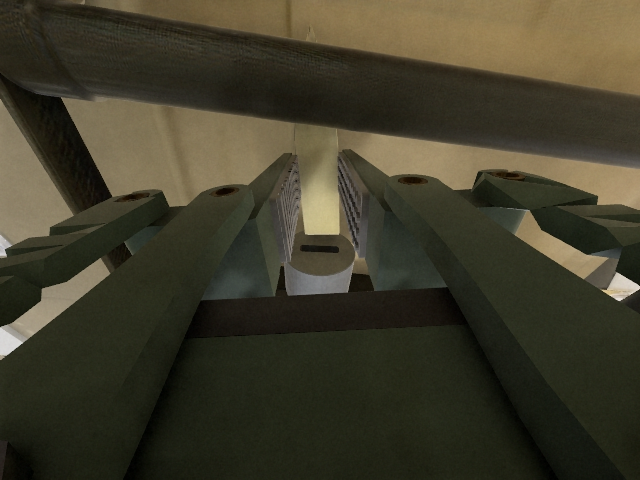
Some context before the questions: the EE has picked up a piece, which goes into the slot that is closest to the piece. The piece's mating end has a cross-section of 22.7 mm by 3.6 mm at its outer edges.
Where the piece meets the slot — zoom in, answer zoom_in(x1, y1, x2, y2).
zoom_in(240, 100, 450, 310)
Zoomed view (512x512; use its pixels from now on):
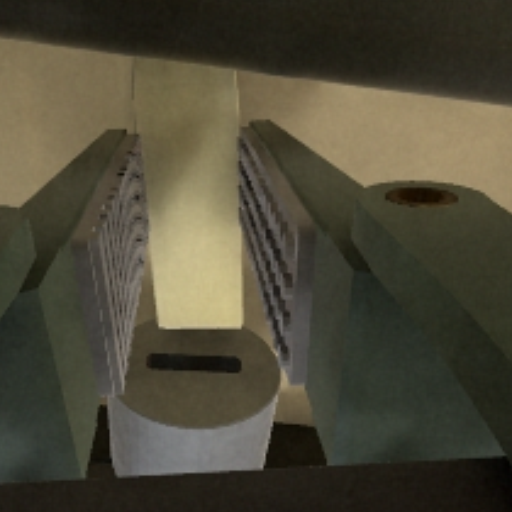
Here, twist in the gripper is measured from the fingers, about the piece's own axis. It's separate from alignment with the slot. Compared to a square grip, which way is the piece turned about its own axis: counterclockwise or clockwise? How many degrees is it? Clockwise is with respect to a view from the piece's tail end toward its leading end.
clockwise, 5 degrees
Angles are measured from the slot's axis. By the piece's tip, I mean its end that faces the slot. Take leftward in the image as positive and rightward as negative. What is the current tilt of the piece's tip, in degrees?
-7°
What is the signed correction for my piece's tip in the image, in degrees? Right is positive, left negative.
-7°
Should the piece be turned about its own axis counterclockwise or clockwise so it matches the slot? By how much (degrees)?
counterclockwise, 4 degrees
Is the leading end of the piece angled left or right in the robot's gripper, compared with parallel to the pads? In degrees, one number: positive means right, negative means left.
0
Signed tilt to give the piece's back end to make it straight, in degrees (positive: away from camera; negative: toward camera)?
-6°
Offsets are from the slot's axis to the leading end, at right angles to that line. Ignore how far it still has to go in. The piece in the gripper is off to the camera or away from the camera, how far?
Away from the camera, 3 mm.
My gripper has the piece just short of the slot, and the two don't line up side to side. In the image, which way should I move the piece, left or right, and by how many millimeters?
Left, 1 mm
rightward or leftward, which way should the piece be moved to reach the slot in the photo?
leftward
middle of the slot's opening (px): [194, 362]
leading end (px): [200, 326]
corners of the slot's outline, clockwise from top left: [147, 352], [240, 357], [242, 373], [145, 369]
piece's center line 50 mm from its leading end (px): [187, 127]
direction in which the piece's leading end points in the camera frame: [0.06, 0.85, 0.52]
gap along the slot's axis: 10 mm
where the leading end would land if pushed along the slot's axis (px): [198, 356]
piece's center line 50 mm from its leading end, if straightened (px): [215, 132]
